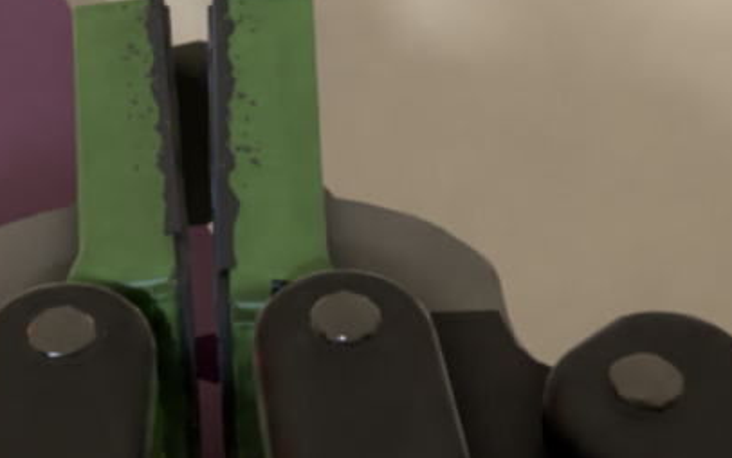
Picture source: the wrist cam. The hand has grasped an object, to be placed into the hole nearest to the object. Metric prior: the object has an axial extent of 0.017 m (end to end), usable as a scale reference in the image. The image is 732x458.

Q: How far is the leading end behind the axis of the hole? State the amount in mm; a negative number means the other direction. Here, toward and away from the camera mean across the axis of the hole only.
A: +1.7
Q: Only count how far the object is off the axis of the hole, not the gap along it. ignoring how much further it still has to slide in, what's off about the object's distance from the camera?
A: it's too far
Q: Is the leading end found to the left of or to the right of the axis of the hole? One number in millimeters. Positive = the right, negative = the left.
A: -2.8
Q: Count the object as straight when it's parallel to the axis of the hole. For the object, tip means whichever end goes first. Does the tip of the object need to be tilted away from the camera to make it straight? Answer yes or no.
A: yes
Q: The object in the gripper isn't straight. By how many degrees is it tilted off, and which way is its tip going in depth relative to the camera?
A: 7°, tip toward the camera
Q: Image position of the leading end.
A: (193, 216)
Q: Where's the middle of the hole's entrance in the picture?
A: (215, 357)
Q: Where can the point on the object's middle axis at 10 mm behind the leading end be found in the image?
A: (197, 121)
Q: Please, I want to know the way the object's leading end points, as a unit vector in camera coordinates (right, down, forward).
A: [-0.02, 0.90, 0.44]
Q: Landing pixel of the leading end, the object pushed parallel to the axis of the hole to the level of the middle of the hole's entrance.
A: (186, 342)
